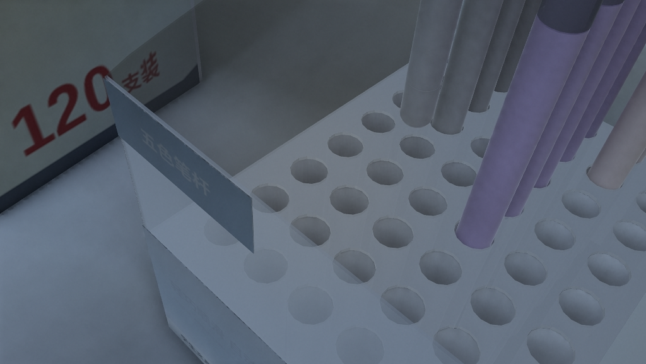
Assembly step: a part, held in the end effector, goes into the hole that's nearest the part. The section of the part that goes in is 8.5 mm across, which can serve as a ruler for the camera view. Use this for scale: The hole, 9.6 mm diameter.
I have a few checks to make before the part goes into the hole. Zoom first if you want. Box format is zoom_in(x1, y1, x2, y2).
zoom_in(310, 10, 510, 210)
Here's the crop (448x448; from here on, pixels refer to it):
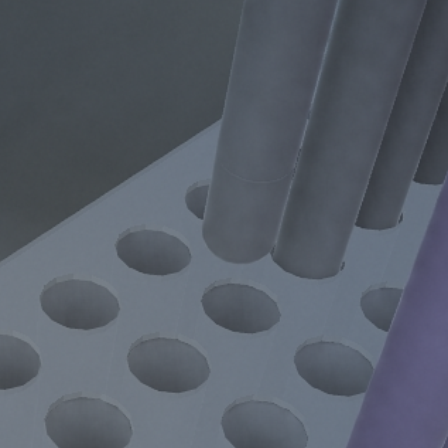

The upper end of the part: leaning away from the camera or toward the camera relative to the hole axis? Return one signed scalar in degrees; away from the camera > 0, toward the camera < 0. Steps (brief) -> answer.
If it were straight, the part would be seen about 51° from end-on
It's seen about 45° from end-on
Its upper end leans 51 - 45 = 6° toward the camera, so its bottom points away from the camera
=> -6

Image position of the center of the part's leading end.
x=237, y=241

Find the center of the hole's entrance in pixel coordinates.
x=241, y=304

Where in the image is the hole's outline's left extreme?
x=201, y=295

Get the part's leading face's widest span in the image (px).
75 px

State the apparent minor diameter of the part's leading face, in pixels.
53 px

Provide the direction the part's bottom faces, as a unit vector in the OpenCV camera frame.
[-0.03, 0.61, 0.79]

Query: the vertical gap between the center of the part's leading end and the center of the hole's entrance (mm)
9.6 mm

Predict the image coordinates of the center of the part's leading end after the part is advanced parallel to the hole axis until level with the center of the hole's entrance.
x=222, y=303

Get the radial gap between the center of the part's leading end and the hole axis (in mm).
2.2 mm
